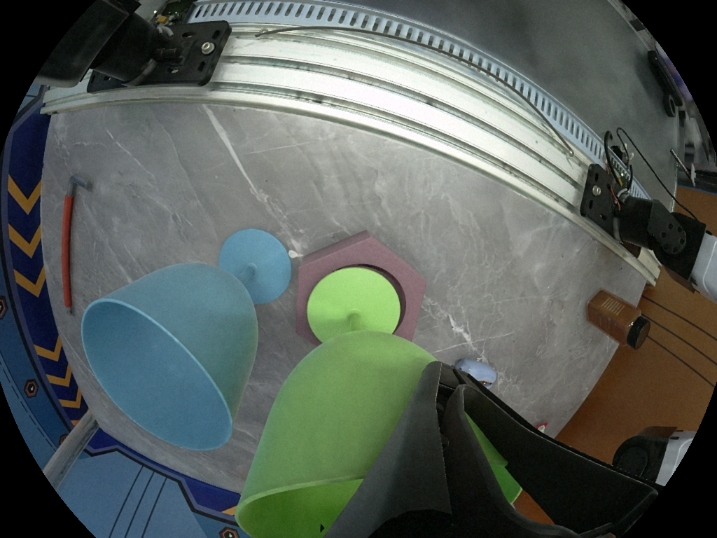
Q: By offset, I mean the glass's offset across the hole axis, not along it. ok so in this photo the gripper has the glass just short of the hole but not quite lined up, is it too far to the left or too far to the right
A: too far to the left
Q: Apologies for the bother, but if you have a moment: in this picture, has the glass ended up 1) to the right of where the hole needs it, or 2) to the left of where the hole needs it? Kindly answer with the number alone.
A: 2
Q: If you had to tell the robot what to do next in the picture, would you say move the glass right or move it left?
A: I'd say move it right.
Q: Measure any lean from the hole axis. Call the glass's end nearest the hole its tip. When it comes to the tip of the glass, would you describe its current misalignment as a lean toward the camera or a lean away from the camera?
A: Away
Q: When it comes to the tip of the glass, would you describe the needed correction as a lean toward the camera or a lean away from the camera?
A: Toward
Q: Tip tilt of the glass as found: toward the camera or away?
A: As found, the tip is tilted 4° away from the camera.
